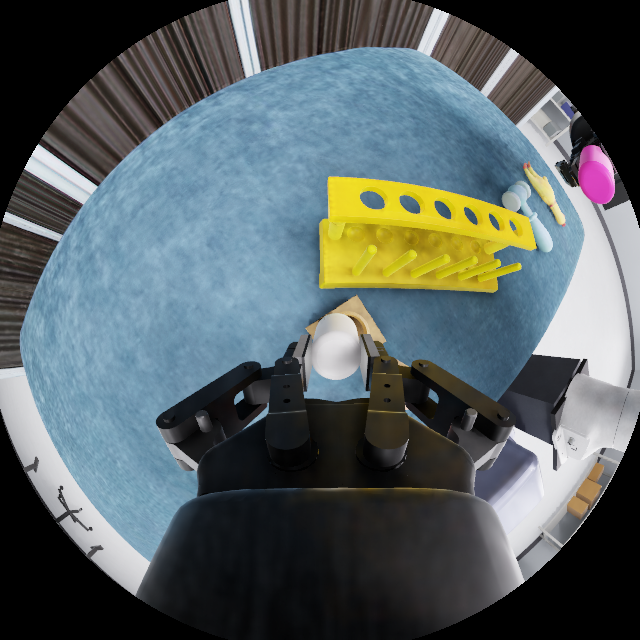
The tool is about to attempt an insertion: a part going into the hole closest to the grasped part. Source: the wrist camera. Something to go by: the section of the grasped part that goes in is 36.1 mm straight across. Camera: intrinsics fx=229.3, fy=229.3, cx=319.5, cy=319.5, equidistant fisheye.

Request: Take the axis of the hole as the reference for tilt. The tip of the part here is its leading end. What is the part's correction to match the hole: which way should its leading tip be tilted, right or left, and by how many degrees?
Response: Left, 5 degrees

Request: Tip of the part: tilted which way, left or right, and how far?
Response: 5° to the right

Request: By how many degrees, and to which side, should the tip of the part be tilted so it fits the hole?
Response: 5° to the left

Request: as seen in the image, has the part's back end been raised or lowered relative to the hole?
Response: it's been lowered.

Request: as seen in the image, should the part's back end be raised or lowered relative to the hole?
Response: it should be raised.

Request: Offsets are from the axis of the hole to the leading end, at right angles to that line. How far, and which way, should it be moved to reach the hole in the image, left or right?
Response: 11.6 mm right

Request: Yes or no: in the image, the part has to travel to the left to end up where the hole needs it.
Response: No

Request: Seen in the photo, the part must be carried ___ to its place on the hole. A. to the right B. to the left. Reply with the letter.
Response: A
